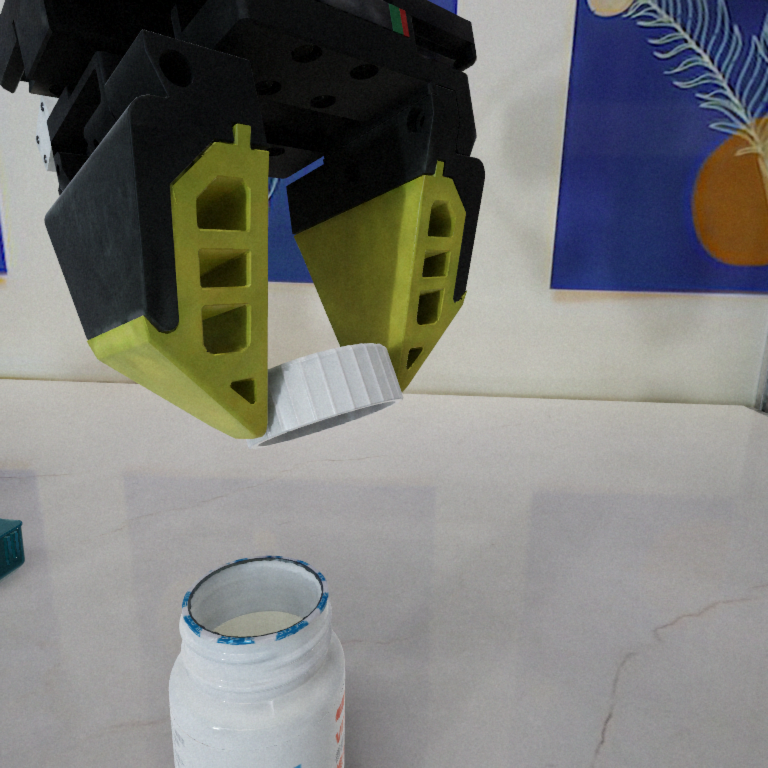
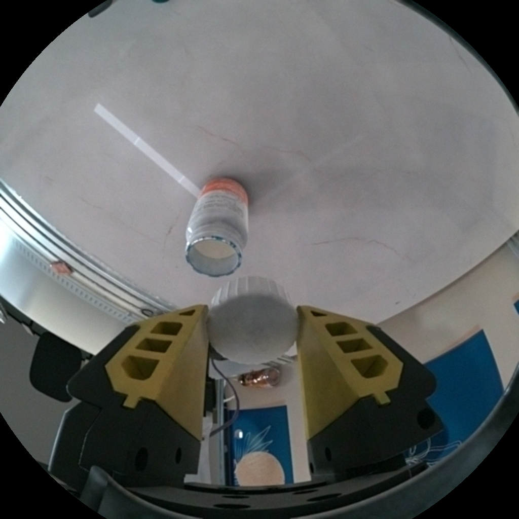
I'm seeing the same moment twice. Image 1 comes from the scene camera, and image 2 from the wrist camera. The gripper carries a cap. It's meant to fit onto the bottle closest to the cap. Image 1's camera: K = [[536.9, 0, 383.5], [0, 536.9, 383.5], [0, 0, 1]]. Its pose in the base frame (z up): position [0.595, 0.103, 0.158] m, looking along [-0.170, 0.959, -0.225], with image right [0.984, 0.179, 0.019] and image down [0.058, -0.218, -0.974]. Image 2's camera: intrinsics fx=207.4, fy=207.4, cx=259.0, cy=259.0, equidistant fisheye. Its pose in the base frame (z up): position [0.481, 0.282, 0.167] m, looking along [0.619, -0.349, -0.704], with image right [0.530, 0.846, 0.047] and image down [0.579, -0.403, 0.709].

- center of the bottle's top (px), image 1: (257, 592)
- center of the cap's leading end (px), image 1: (328, 424)
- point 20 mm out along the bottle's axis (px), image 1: (254, 518)
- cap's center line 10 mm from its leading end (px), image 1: (316, 388)
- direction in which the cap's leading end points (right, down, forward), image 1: [0.31, 0.94, -0.11]
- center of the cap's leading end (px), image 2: (252, 314)
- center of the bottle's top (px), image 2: (213, 259)
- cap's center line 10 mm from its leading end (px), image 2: (252, 326)
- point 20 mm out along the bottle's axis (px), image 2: (209, 284)
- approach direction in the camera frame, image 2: [-0.05, -0.71, 0.70]
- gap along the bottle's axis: 38.8 mm
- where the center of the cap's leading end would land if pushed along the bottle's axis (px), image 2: (250, 258)
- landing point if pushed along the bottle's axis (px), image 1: (328, 557)
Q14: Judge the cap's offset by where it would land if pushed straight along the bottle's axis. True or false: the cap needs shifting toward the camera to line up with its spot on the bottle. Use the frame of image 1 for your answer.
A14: True
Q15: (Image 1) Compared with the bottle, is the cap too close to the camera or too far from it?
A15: Too far
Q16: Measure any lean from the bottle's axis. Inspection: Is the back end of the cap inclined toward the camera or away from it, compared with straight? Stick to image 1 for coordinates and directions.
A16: The back end is inclined 23° away from the camera.
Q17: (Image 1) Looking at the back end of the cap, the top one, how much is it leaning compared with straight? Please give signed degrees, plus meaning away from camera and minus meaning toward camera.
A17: +23°
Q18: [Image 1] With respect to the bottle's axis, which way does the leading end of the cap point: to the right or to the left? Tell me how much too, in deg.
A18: 16° right
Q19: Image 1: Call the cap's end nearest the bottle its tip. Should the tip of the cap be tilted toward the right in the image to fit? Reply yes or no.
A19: no
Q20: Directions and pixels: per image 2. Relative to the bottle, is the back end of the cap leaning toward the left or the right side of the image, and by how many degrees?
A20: Toward the left side, 3 degrees
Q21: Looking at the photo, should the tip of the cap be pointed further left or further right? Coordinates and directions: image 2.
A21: It should be pointed further left.
